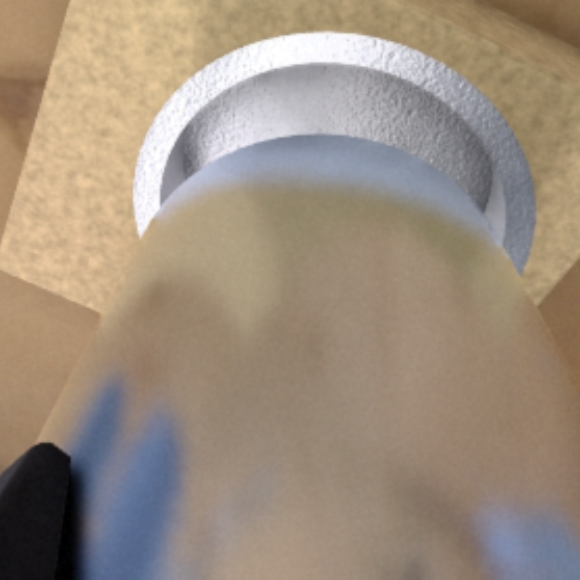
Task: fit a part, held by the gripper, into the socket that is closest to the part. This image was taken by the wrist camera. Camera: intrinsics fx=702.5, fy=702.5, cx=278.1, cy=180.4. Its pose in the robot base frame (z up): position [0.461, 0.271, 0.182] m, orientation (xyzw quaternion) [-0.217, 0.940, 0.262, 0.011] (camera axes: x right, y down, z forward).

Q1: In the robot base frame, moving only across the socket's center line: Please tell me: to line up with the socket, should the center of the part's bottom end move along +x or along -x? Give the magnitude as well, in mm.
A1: 2.6 mm +x

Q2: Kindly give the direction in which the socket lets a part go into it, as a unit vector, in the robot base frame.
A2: [0.00, 0.00, -1.00]

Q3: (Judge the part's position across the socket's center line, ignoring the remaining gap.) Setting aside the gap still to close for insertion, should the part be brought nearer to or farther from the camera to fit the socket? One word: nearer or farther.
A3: nearer

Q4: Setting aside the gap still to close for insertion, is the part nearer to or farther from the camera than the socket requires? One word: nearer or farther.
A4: farther

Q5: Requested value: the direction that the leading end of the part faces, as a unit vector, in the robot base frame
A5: [0.02, 0.16, -0.99]

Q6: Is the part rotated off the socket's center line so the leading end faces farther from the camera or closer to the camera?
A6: Farther

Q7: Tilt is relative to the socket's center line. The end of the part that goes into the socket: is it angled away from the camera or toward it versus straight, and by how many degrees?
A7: Away from the camera, 8°

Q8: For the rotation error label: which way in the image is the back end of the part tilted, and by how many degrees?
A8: Right, 4°

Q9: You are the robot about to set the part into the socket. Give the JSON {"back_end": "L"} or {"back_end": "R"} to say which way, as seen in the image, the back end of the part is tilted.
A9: {"back_end": "R"}
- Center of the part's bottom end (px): [317, 315]
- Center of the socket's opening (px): [326, 226]
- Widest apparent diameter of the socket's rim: 346 px
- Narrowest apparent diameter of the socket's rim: 290 px
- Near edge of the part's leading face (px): [340, 134]
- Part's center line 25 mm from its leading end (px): [318, 388]
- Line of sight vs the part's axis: 32°
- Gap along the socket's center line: 26.3 mm
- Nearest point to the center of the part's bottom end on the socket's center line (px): [317, 293]
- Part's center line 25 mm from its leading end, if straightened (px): [306, 402]
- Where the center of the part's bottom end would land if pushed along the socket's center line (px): [326, 246]
